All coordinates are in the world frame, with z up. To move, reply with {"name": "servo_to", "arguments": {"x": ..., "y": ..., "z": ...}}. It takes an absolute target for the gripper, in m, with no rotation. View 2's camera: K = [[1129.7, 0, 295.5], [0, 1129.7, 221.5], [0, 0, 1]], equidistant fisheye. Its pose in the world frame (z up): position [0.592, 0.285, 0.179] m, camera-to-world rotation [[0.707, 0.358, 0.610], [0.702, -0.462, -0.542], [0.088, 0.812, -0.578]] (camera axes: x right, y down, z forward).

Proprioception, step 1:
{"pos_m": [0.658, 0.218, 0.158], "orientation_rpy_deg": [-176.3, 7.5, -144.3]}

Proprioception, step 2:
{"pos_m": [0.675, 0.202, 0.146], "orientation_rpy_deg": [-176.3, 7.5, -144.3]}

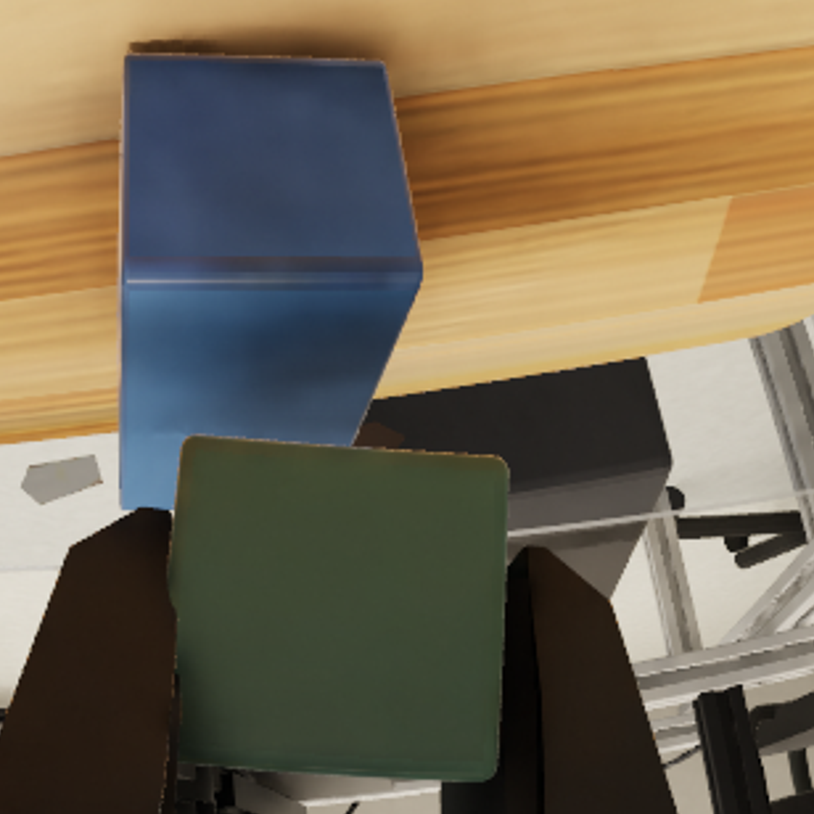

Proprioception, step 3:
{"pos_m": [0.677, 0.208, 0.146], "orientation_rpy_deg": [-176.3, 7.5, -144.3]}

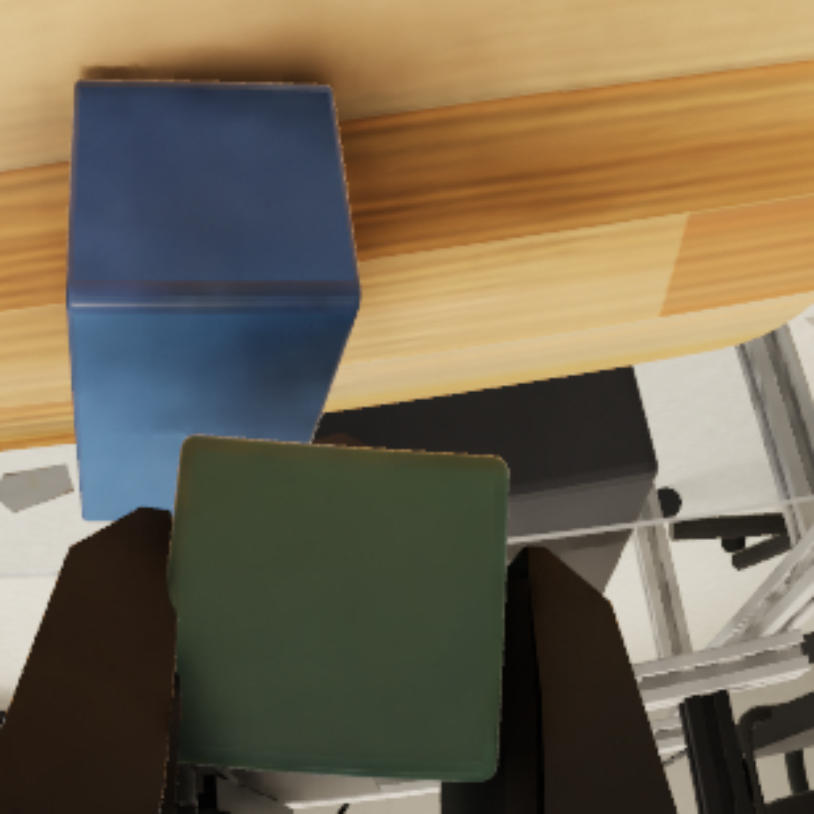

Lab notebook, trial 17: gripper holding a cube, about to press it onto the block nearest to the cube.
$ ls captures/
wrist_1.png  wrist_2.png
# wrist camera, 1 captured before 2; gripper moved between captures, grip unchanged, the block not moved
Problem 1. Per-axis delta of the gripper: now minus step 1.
[0.019, -0.010, -0.012]

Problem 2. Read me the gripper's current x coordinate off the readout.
0.677

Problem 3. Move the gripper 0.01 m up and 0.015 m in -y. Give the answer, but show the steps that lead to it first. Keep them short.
Now at [0.677, 0.208, 0.146]
Move by [0.000, -0.015, 0.010]
x: 0.677 + 0.000 = 0.677
y: 0.208 - 0.015 = 0.193
z: 0.146 + 0.010 = 0.156
Answer: {"name": "servo_to", "arguments": {"x": 0.677, "y": 0.193, "z": 0.156}}
